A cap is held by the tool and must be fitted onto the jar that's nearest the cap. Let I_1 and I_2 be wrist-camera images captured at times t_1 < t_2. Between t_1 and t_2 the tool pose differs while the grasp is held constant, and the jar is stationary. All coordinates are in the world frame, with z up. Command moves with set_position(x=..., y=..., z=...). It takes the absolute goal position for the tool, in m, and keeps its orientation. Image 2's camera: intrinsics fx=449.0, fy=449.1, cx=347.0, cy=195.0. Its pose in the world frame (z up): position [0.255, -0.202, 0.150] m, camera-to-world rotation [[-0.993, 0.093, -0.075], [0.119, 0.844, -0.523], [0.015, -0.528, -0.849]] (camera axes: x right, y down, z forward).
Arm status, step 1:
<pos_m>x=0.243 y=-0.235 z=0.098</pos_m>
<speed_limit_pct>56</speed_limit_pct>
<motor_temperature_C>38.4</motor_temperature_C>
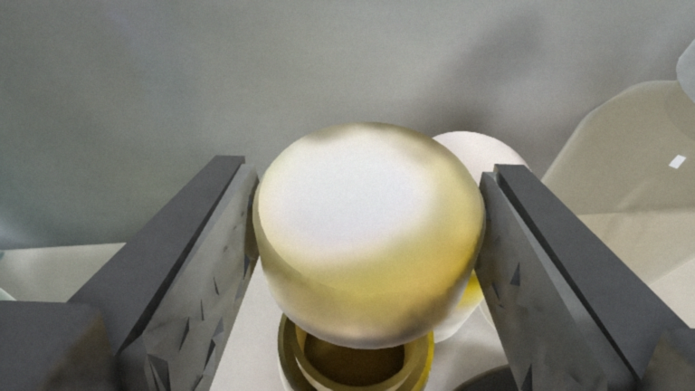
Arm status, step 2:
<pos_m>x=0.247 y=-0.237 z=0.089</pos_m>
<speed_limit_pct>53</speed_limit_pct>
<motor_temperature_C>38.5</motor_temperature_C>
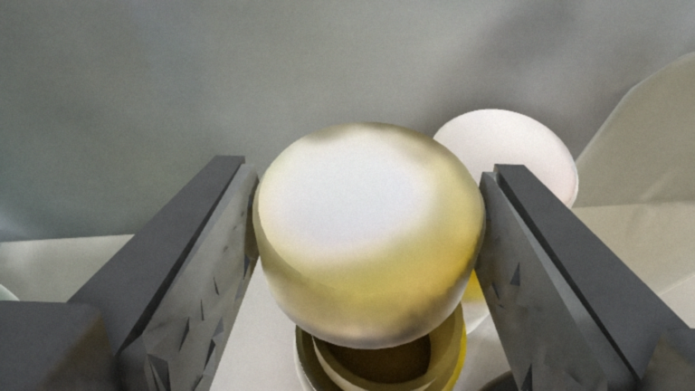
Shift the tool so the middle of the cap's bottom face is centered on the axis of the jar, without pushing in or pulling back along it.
set_position(x=0.244, y=-0.231, z=0.089)
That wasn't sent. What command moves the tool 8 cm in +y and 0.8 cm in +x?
set_position(x=0.255, y=-0.157, z=0.089)
